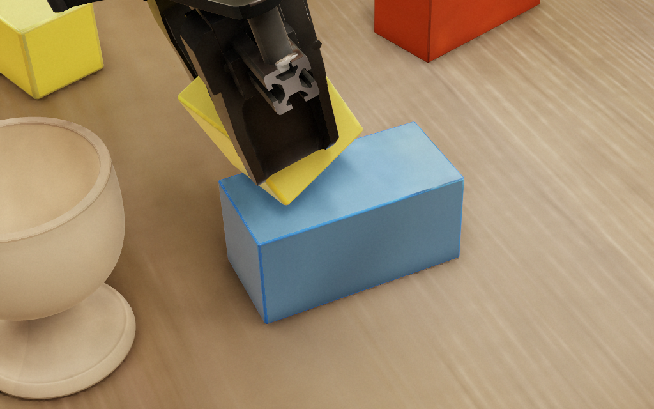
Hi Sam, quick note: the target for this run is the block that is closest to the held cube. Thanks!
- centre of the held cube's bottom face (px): [296, 147]
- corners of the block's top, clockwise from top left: [216, 179], [414, 119], [466, 178], [256, 246]
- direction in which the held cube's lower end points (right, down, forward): [0.46, 0.58, 0.67]
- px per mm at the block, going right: 3.7
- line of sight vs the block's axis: 51 degrees
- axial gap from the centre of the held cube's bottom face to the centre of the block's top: 9 mm
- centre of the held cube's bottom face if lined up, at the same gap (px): [340, 152]
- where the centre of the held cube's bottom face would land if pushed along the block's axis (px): [298, 174]
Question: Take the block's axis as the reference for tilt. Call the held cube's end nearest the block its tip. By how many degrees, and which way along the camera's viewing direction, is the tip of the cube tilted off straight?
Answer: 7° away from the camera
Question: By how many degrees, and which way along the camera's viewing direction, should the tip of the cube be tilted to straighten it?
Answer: 7° toward the camera
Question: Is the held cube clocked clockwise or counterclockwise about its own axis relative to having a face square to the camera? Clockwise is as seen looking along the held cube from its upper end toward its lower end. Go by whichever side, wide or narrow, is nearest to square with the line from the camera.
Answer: counterclockwise
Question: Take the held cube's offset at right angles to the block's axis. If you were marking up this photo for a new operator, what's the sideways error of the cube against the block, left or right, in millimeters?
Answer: Left, 12 mm
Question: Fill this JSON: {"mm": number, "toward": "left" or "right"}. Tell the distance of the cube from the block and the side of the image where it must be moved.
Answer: {"mm": 12, "toward": "right"}
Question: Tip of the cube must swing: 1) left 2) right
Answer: 1
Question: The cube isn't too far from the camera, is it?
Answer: Yes, it is.
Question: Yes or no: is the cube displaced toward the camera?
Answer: No
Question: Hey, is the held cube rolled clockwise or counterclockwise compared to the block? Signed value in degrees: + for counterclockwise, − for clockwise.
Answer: 11
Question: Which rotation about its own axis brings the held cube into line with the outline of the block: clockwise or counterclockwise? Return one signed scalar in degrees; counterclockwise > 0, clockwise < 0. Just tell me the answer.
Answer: -11
